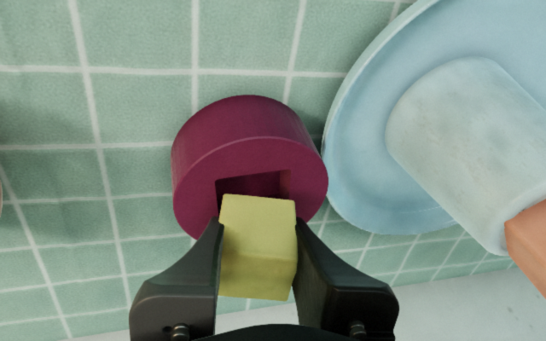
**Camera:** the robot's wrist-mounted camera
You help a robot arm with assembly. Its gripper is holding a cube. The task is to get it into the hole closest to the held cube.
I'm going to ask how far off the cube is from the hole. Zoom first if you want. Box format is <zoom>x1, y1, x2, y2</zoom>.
<zoom>140, 140, 330, 330</zoom>
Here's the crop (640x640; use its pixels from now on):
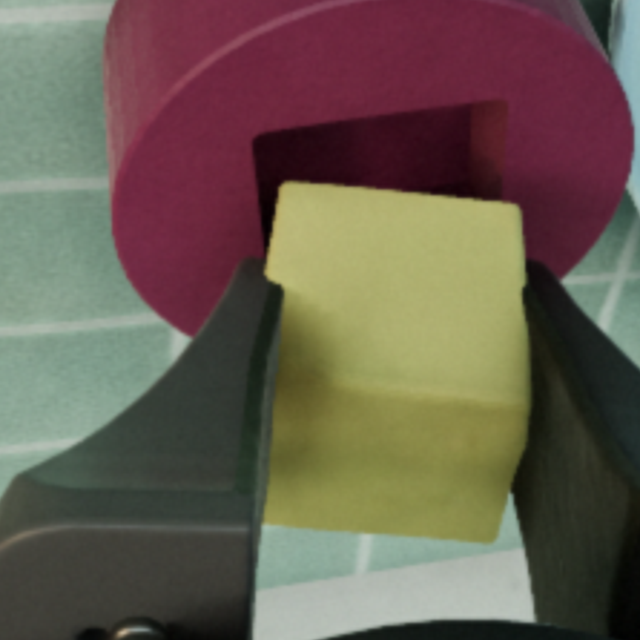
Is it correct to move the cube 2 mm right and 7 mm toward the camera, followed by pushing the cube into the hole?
No. Swing the cube's back end 14.2 deg right and 4.0 deg away from the camera, pivoting on its leading end. Roll it 5.2 deg counterclockwise, as seen from its back end. Then make that move, and guide it straight in.
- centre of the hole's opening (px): [384, 204]
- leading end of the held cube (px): [392, 273]
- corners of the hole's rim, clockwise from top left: [250, 133], [509, 96], [497, 264], [270, 303]
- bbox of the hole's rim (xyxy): [250, 96, 509, 303]
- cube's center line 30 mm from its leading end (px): [379, 444]
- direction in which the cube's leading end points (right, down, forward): [0.02, -0.65, 0.76]
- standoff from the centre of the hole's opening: 8 mm
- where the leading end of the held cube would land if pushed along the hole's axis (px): [382, 236]
